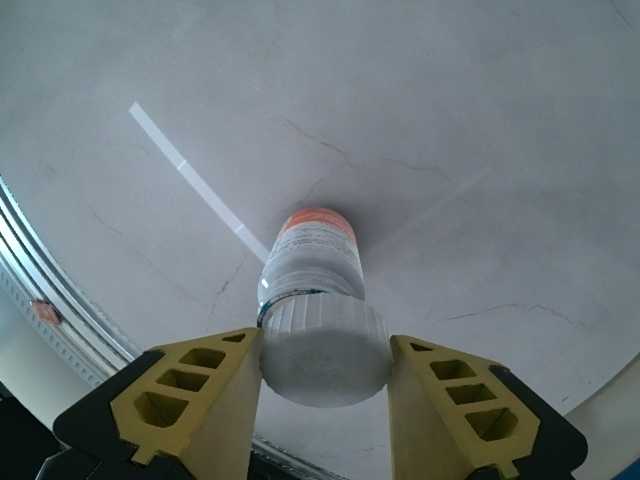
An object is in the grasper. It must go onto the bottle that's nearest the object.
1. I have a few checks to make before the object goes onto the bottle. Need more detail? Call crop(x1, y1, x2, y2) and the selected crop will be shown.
crop(210, 260, 420, 470)
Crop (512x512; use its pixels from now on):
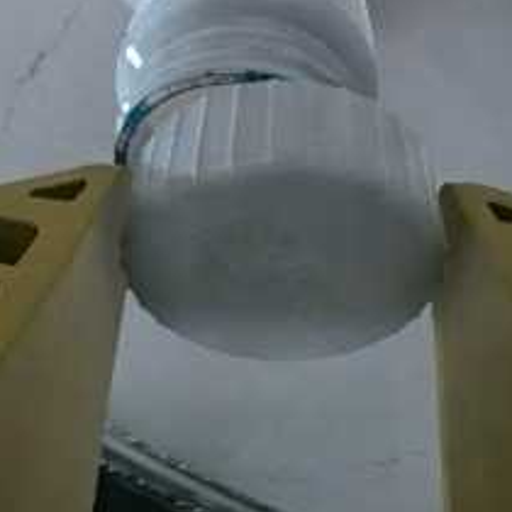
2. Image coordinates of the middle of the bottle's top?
(237, 178)
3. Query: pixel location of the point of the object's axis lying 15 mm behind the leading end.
(282, 280)
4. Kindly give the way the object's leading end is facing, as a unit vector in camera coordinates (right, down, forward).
[0.03, -0.43, 0.90]
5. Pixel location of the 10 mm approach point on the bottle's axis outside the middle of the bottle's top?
(232, 228)
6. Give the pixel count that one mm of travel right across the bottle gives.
7.2
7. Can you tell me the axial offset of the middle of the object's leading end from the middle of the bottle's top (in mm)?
1.0 mm
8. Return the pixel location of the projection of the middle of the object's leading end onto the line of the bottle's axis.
(237, 182)
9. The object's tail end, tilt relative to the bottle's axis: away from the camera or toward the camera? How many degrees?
away, 2°
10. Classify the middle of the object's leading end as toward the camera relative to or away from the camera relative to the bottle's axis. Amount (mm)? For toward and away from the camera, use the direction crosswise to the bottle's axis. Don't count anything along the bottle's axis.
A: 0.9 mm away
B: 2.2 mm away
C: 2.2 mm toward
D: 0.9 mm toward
B
